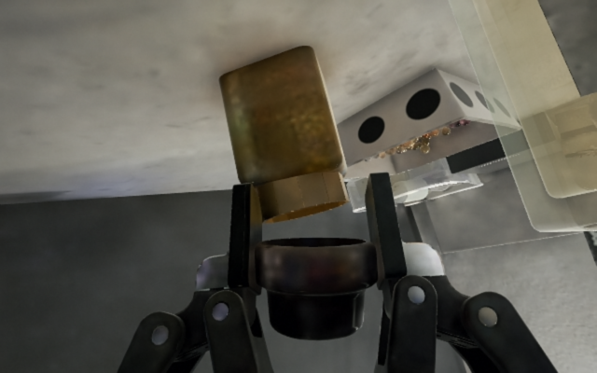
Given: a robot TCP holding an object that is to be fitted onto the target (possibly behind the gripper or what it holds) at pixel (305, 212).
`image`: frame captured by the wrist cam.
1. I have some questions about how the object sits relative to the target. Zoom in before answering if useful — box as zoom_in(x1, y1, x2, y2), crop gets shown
zoom_in(190, 123, 440, 373)
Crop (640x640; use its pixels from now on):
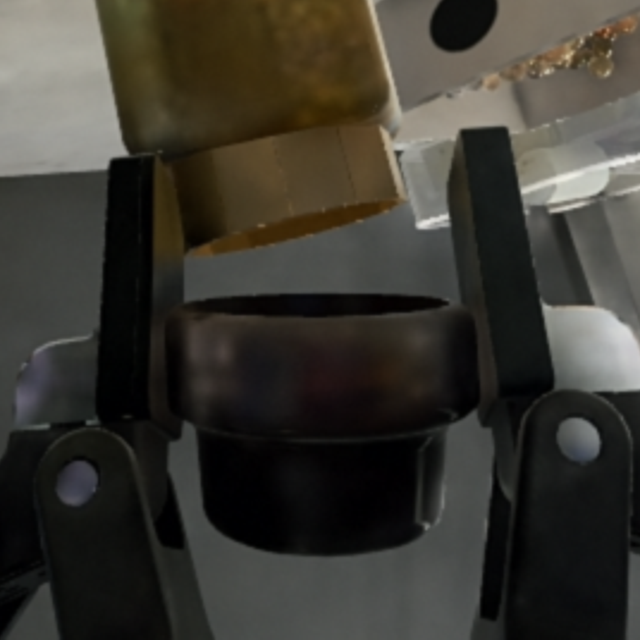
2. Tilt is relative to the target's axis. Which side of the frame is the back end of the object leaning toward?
Left
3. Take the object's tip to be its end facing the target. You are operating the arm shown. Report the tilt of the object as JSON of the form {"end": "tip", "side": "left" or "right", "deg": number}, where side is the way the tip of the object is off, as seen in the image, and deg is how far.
{"end": "tip", "side": "right", "deg": 13}
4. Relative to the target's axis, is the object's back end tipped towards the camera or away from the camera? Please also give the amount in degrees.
5 deg away
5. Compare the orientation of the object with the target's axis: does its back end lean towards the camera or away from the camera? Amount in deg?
5 deg away
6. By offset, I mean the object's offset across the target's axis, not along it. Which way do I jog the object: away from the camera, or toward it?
away
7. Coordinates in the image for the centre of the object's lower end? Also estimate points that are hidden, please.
(317, 302)
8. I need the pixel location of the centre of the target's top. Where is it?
(296, 229)
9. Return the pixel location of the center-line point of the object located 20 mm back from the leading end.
(319, 439)
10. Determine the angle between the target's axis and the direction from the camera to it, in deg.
84
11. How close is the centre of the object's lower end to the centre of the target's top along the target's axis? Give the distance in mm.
12.8 mm
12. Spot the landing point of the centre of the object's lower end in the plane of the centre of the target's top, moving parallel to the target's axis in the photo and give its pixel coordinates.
(296, 219)
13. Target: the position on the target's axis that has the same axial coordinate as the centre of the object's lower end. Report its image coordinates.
(314, 303)
